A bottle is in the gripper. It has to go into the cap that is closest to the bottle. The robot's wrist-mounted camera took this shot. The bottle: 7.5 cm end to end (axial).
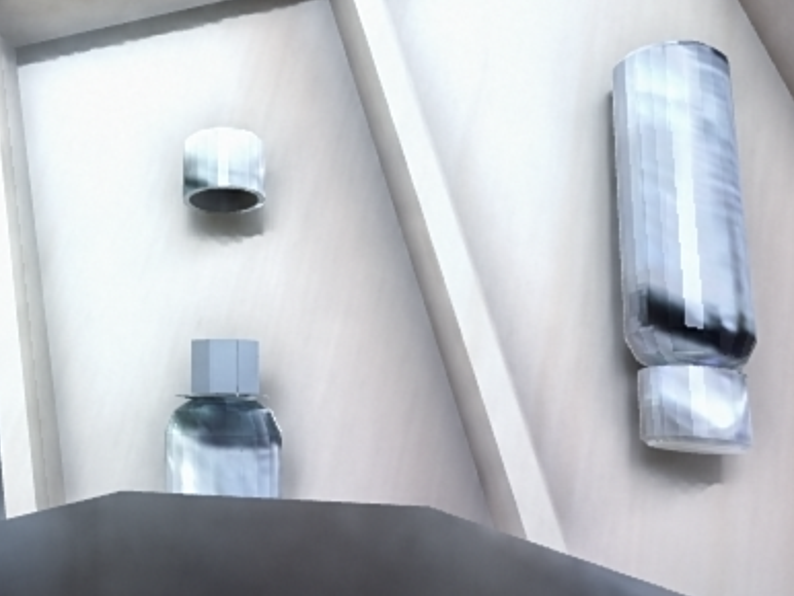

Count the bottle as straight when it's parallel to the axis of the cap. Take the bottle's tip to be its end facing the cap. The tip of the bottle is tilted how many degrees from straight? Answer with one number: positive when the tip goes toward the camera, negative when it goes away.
+8°

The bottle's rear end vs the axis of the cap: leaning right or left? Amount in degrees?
0 degrees

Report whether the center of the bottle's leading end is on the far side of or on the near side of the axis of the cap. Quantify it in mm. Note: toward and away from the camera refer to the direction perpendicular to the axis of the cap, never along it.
near side, 9.0 mm

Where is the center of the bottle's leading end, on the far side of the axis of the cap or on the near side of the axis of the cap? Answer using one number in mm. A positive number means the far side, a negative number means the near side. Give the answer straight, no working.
-9.0
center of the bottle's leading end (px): (225, 340)
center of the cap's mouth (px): (223, 200)
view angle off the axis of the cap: 70 degrees
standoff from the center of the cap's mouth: 31.8 mm
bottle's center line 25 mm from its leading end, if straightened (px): (226, 479)
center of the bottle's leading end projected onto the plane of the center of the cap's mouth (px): (224, 185)
